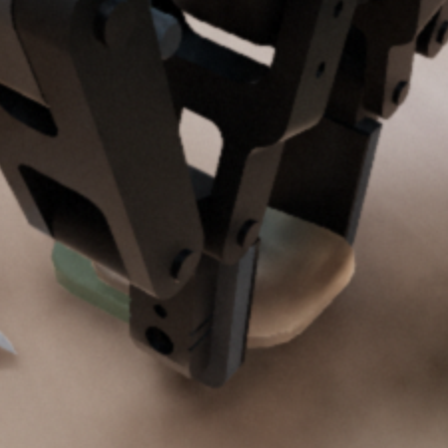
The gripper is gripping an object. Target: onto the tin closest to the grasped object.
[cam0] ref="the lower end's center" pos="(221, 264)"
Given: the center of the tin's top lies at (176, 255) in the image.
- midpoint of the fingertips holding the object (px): (252, 277)
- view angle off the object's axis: 51°
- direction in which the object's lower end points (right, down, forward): [-0.01, 0.76, 0.65]
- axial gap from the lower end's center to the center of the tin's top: 4 mm
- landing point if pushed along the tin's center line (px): (221, 278)
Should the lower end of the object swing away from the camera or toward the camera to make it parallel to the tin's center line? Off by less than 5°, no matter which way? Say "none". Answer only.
none
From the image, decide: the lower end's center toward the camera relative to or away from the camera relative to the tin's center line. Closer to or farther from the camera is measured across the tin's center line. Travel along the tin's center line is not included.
toward
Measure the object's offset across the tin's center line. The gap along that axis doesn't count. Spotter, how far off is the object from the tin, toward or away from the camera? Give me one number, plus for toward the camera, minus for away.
+8 mm
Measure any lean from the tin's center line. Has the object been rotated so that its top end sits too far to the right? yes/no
no
